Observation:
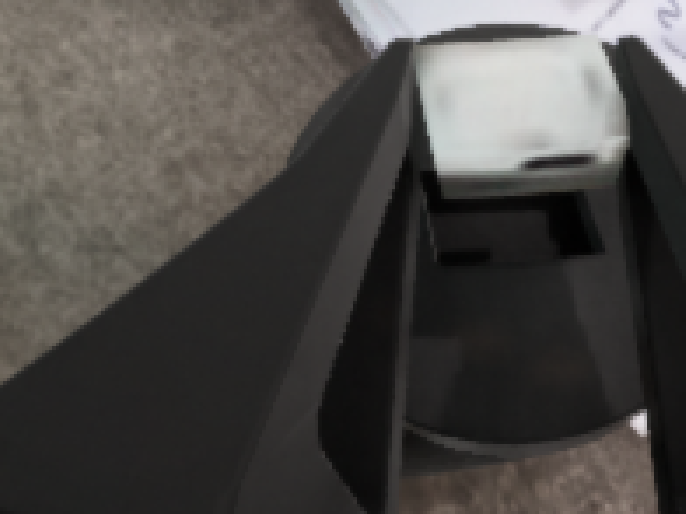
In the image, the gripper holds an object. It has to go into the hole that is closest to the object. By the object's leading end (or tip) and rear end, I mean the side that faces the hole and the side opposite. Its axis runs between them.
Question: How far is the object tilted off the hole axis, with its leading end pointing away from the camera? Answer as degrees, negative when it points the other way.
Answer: +1
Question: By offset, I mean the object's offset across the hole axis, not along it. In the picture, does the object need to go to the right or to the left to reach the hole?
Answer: It needs to go to the left.
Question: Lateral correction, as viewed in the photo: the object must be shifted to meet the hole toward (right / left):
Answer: Left
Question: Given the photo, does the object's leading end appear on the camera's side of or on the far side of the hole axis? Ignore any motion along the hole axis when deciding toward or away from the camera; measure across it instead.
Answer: Far side
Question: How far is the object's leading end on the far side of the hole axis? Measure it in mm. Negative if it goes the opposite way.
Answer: +3
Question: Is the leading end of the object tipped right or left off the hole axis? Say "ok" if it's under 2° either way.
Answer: ok
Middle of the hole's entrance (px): (509, 213)
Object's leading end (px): (520, 145)
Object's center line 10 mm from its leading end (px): (520, 115)
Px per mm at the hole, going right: 6.2
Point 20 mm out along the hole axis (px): (508, 166)
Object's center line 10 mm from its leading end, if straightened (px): (520, 114)
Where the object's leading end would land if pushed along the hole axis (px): (520, 198)
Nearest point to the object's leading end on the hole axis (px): (508, 162)
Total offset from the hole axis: 3 mm
